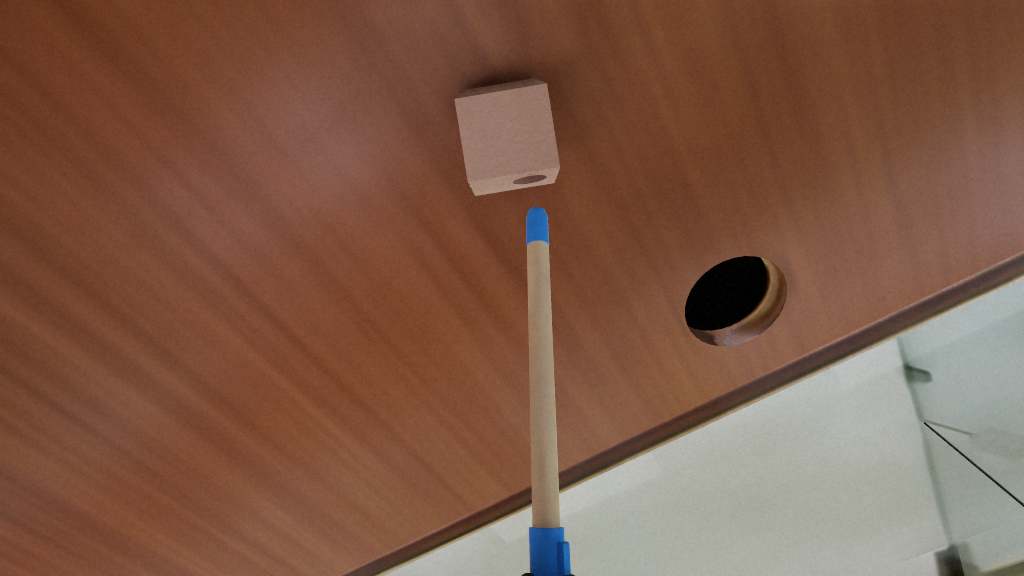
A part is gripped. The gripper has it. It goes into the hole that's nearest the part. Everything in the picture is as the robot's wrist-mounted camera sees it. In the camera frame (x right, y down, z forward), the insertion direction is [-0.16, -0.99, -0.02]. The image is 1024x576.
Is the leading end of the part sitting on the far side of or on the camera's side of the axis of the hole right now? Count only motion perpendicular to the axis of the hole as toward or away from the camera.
Camera's side
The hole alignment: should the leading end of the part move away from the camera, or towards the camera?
Away
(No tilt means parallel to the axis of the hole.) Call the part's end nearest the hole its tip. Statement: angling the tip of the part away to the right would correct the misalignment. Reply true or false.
false
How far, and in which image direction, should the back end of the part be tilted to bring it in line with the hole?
6° to the right
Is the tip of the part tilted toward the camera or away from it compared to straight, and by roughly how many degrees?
Away from the camera, 26°
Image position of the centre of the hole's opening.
(529, 179)
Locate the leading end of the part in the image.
(536, 211)
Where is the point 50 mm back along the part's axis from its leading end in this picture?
(540, 342)
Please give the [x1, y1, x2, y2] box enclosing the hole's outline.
[512, 174, 546, 184]
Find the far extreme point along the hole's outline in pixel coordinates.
(530, 183)
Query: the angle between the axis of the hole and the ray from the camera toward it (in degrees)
78 deg
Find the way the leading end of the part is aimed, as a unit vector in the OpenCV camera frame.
[0.00, -0.91, 0.41]
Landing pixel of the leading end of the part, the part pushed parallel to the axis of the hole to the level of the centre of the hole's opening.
(530, 174)
